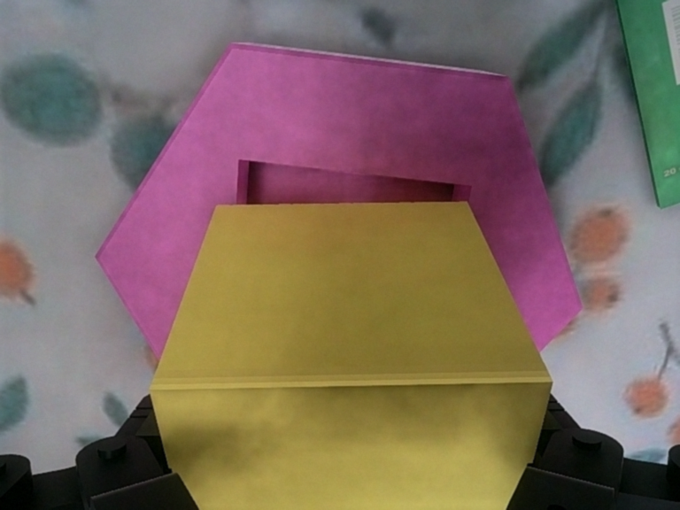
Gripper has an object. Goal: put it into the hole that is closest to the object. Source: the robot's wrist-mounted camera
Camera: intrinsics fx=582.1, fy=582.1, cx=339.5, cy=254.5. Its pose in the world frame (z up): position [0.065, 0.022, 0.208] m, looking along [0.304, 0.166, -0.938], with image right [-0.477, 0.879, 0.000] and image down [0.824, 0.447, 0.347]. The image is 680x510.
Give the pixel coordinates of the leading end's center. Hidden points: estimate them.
(344, 307)
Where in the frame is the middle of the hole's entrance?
(342, 283)
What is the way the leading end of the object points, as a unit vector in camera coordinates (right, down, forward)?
[-0.01, -0.53, 0.85]
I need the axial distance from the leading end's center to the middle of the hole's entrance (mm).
9.4 mm
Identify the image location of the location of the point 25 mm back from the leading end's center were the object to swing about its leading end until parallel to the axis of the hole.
(344, 348)
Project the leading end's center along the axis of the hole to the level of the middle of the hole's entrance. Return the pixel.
(343, 294)
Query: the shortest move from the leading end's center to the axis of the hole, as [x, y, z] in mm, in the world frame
[-3.3, -2.1, 0.0]
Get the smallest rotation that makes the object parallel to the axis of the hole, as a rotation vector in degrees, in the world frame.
[6, -10, 0]
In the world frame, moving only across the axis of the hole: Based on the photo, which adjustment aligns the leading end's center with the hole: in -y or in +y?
-y
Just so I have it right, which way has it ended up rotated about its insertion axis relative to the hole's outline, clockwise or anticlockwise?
Anticlockwise
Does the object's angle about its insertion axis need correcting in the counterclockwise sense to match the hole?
No.
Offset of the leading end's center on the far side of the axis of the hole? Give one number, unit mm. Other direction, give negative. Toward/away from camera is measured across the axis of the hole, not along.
3.9
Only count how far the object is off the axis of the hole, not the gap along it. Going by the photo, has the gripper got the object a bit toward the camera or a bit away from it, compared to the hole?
A bit away from the camera, 3.9 mm.
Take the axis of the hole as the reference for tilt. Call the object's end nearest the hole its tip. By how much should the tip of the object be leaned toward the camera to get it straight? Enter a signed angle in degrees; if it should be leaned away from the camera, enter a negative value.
-12°
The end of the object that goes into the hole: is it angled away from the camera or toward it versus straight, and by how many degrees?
Toward the camera, 12°
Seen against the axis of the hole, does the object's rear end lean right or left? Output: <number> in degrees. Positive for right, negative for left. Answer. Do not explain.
0
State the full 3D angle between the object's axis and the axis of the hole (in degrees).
12 degrees
